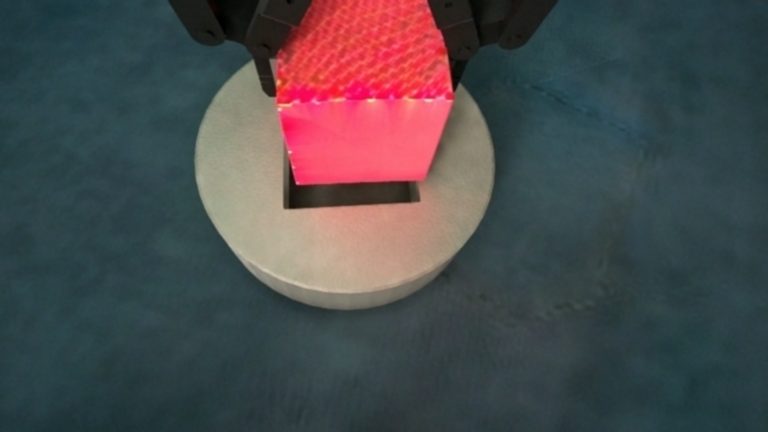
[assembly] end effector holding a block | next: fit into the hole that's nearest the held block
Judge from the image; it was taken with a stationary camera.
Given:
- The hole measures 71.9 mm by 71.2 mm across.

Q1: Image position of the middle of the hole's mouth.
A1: (349, 145)
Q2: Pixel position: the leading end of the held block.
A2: (358, 126)
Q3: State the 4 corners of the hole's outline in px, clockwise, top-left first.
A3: (282, 93), (406, 91), (422, 202), (283, 209)
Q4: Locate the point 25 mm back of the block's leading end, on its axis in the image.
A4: (360, 99)
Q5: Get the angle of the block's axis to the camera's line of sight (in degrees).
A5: 33
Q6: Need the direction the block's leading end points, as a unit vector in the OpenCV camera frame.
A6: [-0.09, 0.36, 0.93]
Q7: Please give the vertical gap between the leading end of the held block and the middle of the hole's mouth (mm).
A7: 1
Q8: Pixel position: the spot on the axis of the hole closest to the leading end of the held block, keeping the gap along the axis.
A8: (349, 144)
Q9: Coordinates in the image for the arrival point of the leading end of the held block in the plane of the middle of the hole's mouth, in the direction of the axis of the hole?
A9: (358, 128)
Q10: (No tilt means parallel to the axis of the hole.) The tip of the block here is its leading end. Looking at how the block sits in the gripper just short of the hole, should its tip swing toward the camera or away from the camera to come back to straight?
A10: Its tip should swing 2° toward the camera.
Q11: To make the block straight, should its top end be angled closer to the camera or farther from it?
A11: It should be angled farther from the camera.
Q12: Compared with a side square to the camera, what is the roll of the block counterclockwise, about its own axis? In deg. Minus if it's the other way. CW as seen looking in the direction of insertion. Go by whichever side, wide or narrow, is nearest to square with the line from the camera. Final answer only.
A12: 7
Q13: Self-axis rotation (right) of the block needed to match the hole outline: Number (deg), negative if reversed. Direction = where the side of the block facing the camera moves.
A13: 1
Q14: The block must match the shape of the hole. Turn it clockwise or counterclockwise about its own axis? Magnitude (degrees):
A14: 1° counterclockwise
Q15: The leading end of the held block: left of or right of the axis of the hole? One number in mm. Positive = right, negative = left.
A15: 4
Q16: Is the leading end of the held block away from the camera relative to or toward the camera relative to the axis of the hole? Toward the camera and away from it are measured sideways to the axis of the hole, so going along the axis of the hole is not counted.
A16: Away
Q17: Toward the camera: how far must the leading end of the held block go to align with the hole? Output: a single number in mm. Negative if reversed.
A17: 12
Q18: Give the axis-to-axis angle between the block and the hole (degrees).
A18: 2
